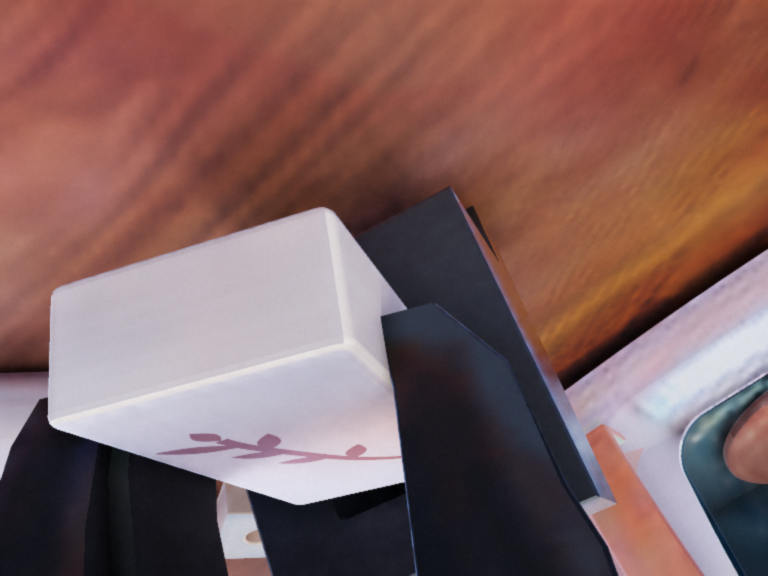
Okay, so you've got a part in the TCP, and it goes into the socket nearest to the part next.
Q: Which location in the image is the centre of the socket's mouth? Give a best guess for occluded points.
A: [406, 438]

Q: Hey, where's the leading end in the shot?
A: [379, 442]

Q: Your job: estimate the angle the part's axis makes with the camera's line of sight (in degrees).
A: 20

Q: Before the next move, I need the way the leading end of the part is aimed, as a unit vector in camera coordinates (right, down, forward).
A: [0.29, 0.37, 0.88]

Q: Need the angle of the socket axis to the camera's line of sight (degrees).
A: 18

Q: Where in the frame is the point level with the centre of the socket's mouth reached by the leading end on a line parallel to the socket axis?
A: [398, 447]

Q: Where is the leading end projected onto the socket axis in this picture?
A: [387, 432]

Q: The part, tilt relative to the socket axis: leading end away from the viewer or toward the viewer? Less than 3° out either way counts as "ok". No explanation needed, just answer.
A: ok

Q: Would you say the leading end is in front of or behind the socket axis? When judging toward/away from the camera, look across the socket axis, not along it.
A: Behind

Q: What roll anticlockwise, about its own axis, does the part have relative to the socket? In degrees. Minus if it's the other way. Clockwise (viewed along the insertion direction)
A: -11

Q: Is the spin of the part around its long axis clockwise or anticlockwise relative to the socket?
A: Clockwise

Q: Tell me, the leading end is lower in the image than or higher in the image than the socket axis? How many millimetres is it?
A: 1.8 mm lower

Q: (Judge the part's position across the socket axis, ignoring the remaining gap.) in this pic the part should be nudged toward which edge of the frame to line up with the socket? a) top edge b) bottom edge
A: a

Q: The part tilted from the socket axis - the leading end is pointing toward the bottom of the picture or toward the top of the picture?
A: Down

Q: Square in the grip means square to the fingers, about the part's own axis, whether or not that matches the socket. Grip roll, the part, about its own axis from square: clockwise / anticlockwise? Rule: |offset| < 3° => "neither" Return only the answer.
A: neither
